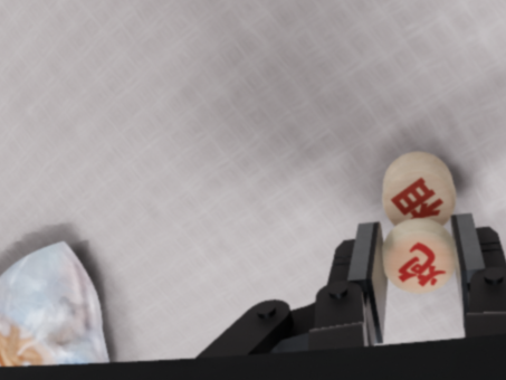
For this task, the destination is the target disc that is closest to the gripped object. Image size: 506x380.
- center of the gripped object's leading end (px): [418, 248]
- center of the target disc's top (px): [418, 204]
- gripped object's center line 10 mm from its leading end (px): [419, 263]
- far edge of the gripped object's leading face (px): [415, 277]
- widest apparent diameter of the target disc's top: 71 px
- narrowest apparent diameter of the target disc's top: 64 px
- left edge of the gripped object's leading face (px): [383, 245]
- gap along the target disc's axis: 3.2 mm
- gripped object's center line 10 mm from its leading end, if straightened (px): [417, 263]
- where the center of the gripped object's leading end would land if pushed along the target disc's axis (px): [419, 243]
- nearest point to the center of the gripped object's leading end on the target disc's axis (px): [418, 208]

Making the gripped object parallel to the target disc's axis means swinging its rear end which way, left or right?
left

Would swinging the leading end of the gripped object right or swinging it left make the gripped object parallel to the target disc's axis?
right

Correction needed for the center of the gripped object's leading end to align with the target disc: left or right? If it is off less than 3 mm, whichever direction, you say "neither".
neither

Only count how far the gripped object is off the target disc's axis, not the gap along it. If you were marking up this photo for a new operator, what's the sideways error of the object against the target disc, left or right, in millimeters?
Right, 1.6 mm

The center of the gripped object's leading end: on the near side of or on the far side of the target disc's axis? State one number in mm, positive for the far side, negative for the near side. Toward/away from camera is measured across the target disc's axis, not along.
14.3

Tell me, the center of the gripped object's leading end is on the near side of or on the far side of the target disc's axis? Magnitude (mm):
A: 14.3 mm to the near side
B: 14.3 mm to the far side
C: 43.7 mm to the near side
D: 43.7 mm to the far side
B
